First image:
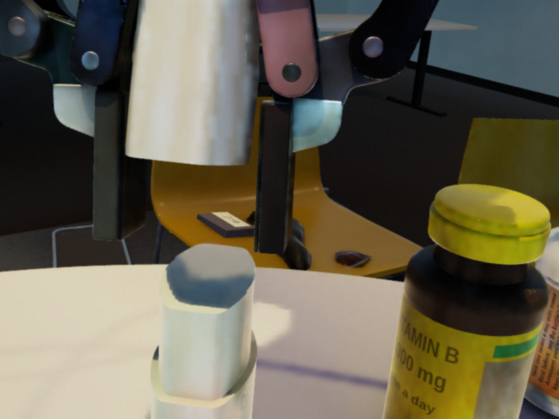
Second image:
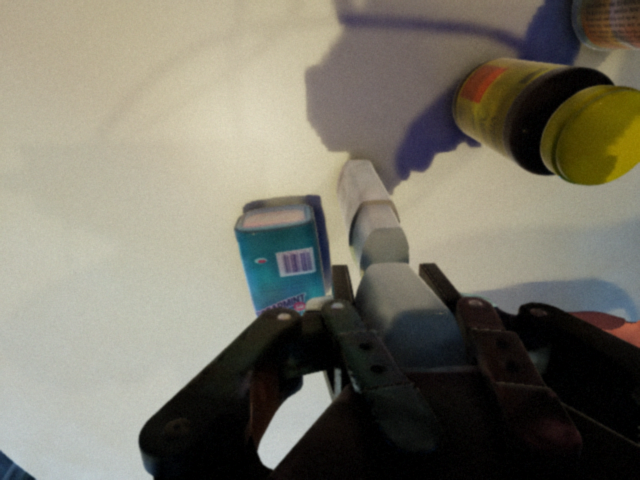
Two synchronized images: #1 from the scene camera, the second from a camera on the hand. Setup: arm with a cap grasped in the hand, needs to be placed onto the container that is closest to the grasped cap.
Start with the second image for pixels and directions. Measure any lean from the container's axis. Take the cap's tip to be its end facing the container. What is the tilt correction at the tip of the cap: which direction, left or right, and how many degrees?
Right, 6°
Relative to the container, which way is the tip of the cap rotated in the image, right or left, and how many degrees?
Left, 6 degrees
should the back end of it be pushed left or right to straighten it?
left
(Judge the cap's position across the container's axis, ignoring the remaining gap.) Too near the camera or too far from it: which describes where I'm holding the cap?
Too far from it.
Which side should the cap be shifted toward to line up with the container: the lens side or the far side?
the lens side
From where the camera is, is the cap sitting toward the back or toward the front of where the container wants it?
back
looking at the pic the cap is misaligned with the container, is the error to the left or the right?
to the left
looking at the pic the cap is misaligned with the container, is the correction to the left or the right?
to the right
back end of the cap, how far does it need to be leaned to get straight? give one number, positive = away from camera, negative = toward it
+15°
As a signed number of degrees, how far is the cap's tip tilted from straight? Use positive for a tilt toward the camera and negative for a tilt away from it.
-15°
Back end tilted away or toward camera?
toward
